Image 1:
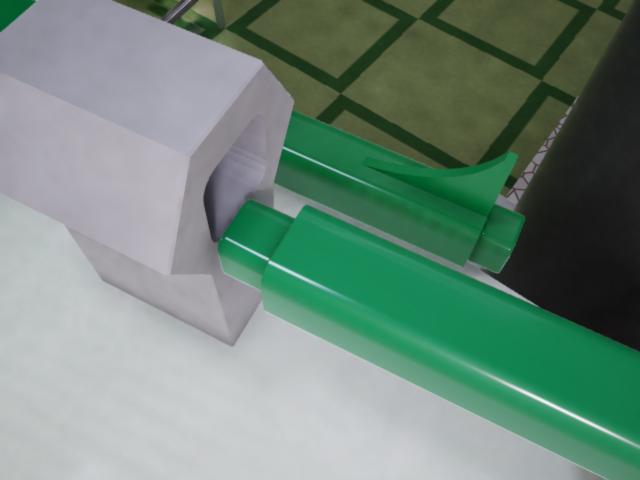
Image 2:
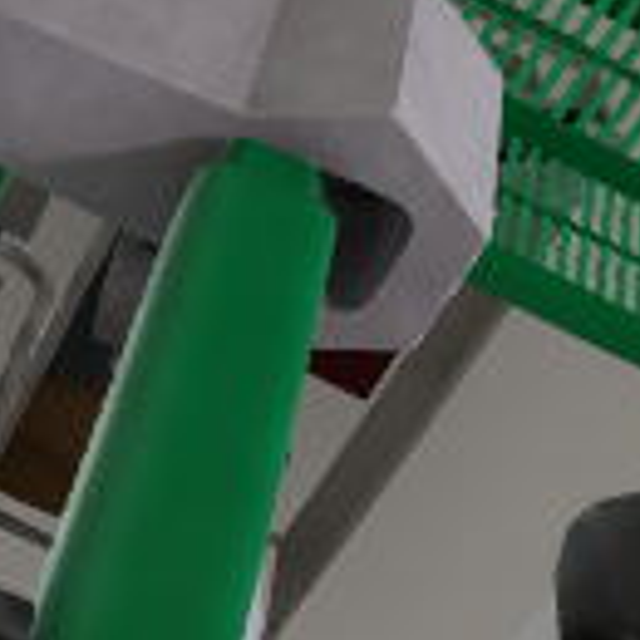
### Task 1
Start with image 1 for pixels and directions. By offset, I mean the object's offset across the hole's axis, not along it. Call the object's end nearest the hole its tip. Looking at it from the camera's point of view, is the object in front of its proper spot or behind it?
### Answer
behind

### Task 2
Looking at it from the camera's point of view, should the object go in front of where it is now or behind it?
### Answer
front

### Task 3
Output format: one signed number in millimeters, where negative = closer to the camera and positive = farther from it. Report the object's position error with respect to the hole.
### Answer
8.3

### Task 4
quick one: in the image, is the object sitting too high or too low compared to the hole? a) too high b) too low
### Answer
b
